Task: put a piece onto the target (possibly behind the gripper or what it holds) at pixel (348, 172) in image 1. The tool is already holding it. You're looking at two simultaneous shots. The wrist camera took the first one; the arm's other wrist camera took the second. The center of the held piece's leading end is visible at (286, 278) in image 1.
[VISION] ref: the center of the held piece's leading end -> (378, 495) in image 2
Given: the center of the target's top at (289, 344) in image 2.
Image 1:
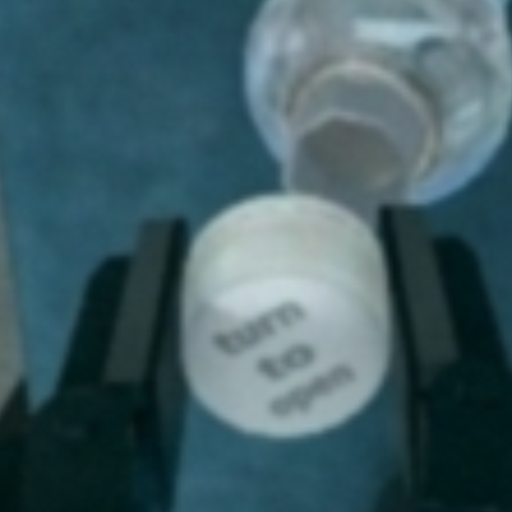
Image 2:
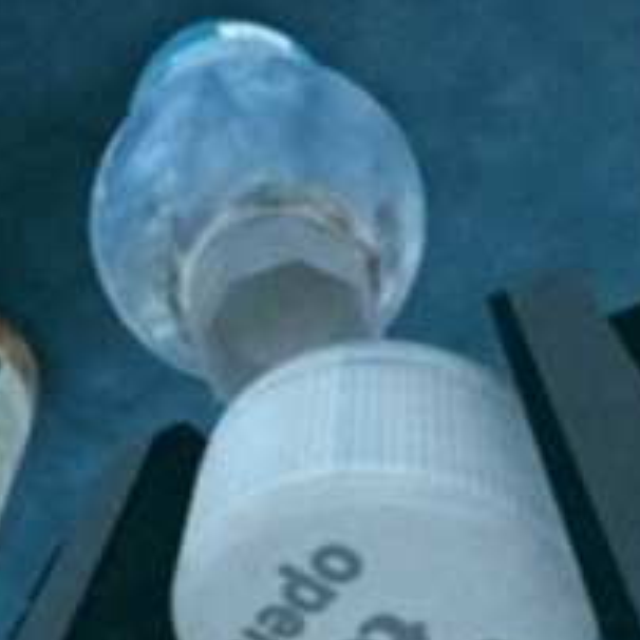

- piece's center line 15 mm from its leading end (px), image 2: (375, 628)
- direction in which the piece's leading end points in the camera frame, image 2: [0.13, -0.48, 0.87]
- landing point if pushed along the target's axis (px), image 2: (318, 329)
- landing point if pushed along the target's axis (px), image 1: (325, 170)
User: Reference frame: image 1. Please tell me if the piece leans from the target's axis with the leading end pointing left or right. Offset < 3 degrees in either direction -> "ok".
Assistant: left
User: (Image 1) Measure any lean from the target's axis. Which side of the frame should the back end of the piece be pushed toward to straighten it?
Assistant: Left
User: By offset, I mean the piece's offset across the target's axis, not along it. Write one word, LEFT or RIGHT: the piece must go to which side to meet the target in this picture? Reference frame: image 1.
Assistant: RIGHT
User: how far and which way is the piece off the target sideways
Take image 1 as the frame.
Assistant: 4 mm left
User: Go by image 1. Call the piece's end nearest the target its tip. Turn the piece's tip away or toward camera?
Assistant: away
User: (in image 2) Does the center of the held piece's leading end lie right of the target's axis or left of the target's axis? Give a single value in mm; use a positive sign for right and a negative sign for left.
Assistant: 4
